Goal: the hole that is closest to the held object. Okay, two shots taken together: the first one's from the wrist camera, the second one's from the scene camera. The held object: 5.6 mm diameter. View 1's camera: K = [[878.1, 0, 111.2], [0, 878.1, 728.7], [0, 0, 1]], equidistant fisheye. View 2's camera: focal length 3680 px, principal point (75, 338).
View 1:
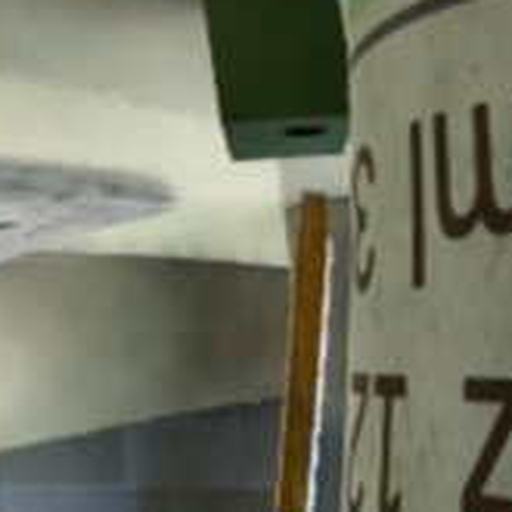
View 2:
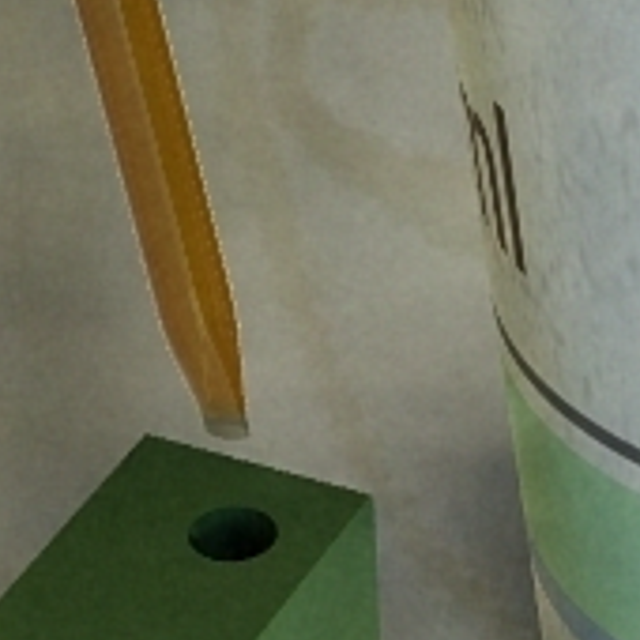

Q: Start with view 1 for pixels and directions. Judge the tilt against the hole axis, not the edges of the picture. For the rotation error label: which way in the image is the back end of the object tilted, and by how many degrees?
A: Left, 8.7°

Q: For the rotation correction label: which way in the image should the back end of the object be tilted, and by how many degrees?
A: Right, 8.7°

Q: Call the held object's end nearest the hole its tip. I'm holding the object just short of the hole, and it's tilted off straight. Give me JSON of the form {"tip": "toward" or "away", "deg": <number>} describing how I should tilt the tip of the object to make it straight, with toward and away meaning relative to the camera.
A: {"tip": "away", "deg": 2.2}
